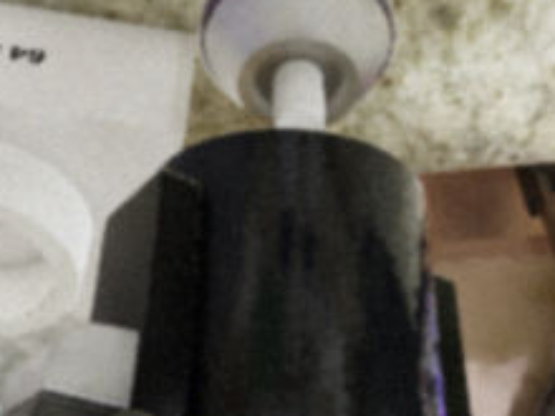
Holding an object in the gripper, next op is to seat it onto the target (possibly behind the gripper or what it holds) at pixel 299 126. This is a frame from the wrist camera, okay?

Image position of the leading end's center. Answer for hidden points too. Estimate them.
(285, 206)
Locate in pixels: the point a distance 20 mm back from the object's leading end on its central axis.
(283, 306)
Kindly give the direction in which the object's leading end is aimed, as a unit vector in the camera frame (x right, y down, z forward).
[0.05, -0.81, 0.59]
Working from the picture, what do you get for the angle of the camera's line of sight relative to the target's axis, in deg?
42
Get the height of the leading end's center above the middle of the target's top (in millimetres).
33.1
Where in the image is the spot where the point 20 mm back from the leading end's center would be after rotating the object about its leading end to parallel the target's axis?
(285, 294)
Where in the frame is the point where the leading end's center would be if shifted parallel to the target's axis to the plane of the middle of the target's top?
(285, 94)
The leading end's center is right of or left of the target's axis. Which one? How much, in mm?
3.1 mm left
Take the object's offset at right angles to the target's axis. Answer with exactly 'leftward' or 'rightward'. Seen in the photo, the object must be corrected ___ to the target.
rightward
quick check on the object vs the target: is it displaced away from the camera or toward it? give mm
toward the camera, 9.7 mm
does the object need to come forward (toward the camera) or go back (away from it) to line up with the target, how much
back, 9.7 mm
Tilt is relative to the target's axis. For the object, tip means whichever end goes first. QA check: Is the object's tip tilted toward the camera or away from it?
The tip is tilted 13° toward the camera.
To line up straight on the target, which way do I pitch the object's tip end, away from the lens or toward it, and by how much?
Away from the lens, 13°
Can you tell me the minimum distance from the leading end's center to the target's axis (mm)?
10.2
